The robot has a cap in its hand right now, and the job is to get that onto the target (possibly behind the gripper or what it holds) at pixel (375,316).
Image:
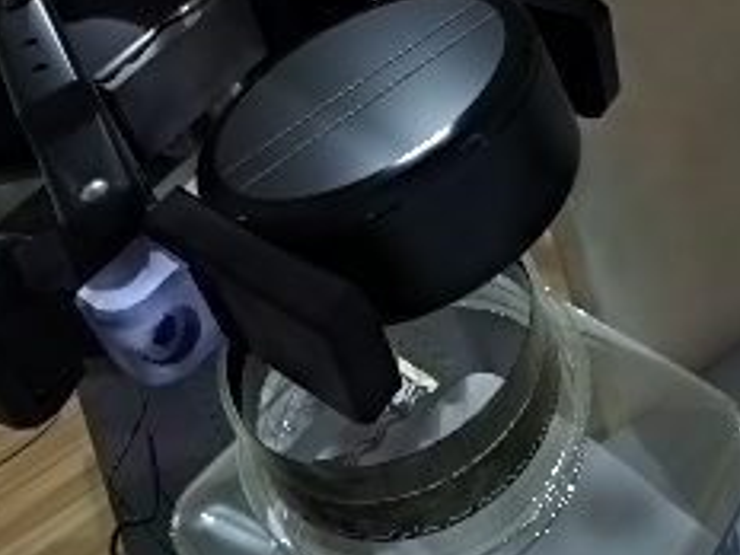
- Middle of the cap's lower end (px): (414,190)
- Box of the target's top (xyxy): [216, 194, 541, 478]
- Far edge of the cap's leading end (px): (378,111)
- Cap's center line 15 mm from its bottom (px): (373,115)
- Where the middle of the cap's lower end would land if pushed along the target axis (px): (427,222)
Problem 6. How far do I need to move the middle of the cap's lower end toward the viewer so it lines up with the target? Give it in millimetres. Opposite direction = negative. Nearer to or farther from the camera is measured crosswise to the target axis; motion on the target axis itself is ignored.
13.3
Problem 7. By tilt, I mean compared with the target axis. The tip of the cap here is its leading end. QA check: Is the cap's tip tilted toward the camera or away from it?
The tip is tilted 7° toward the camera.
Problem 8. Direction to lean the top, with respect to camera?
Toward the camera.
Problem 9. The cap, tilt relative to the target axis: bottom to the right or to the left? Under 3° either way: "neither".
Right
